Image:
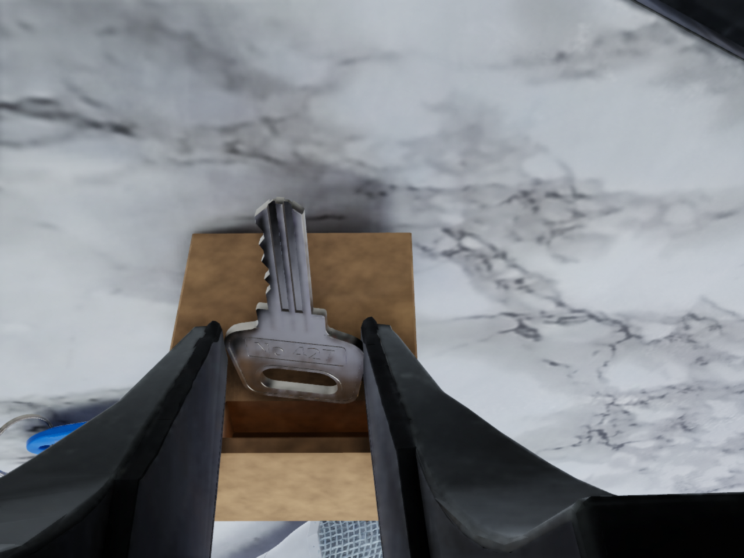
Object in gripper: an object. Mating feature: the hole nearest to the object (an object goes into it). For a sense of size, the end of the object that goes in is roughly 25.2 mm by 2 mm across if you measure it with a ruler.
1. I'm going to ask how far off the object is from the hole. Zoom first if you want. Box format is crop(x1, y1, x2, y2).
crop(140, 180, 480, 520)
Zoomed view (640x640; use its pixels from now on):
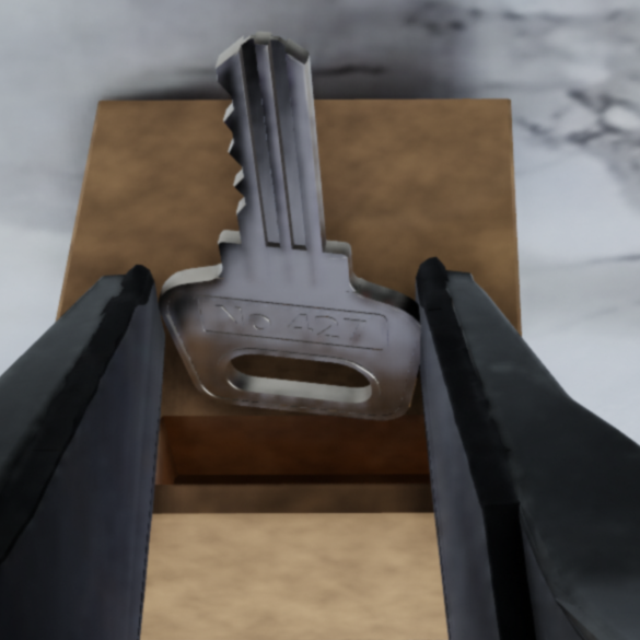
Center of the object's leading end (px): (304, 405)
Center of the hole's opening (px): (305, 449)
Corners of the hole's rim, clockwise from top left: (157, 416), (457, 414), (458, 483), (148, 484)
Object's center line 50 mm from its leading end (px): (260, 50)
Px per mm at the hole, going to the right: 9.8
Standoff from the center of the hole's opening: 0.2 cm
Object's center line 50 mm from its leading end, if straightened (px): (259, 61)
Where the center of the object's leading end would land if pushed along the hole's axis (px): (305, 415)
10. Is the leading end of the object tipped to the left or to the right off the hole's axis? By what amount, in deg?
0 deg
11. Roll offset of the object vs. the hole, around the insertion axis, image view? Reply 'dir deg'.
cw 8
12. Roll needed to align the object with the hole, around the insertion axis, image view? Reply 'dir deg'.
ccw 8
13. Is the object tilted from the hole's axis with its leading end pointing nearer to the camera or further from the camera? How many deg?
Nearer, 1 deg
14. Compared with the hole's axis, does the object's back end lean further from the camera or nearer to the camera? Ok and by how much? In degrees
Further, 1 deg
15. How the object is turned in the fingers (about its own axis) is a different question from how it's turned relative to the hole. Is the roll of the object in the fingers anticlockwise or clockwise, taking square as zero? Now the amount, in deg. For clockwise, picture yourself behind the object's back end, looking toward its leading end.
Clockwise, 11 deg
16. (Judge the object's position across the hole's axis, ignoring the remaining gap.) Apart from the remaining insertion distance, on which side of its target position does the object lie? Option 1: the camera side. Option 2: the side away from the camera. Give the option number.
2
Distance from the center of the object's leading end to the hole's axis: 0.4 cm
